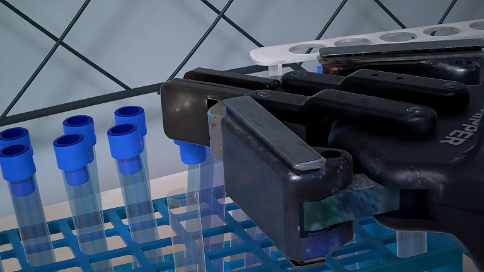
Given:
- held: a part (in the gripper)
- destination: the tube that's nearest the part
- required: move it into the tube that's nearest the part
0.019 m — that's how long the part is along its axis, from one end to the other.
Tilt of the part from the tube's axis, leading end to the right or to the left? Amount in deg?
Right, 2°
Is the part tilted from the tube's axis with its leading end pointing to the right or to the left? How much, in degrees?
Right, 2°
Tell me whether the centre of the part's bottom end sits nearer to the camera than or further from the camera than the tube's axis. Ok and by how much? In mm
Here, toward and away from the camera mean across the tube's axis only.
Further, 1.2 mm
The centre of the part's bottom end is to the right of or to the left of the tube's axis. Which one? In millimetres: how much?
Right, 5.7 mm
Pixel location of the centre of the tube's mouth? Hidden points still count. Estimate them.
(182, 194)
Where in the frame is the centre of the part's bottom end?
(194, 160)
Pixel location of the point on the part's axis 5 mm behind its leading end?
(192, 147)
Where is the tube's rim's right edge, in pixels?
(195, 192)
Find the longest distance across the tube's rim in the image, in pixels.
27 px
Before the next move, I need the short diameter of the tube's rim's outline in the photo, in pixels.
10 px
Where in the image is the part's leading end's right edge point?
(207, 158)
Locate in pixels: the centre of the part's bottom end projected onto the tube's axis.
(179, 162)
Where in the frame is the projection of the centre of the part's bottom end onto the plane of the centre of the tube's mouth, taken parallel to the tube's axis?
(197, 191)
